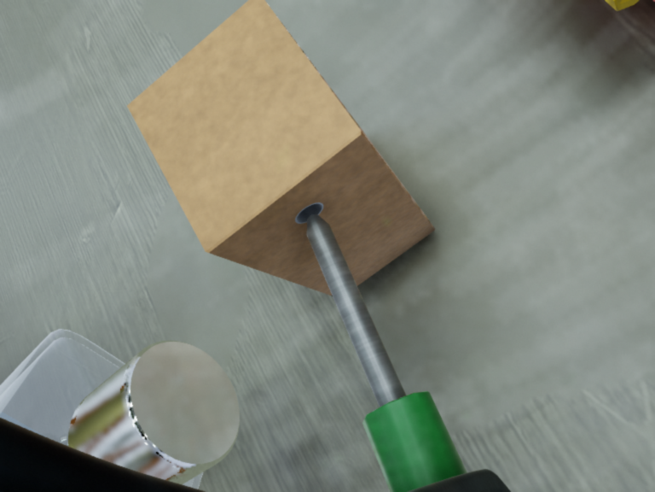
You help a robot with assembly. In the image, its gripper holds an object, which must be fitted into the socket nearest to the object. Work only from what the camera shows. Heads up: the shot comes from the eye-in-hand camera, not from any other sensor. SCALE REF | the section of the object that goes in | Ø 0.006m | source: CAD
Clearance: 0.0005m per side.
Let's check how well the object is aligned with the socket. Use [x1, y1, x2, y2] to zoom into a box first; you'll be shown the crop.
[270, 170, 420, 320]
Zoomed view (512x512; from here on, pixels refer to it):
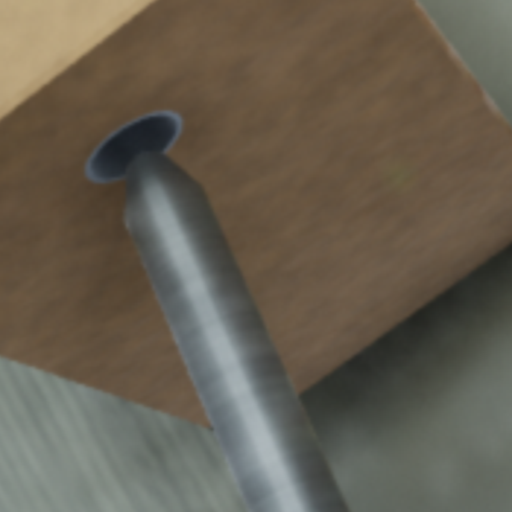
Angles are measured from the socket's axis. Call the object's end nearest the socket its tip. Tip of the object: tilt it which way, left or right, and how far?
8° to the left
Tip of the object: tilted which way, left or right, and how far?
8° to the right
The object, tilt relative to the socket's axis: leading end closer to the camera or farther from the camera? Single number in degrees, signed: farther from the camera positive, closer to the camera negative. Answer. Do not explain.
5
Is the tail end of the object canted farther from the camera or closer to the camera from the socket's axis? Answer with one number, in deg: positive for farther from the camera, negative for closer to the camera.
-5
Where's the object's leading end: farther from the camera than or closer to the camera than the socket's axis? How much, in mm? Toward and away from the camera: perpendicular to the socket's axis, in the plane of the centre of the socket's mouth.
0.3 mm farther
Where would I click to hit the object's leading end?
[144, 160]
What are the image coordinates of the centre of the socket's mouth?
[134, 147]
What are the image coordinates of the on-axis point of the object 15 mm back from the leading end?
[222, 338]
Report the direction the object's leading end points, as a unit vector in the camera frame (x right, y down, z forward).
[-0.36, -0.82, 0.44]
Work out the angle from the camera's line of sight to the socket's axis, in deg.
65
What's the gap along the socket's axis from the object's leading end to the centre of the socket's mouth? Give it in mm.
1.2 mm
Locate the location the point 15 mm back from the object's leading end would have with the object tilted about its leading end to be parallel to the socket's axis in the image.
[253, 329]
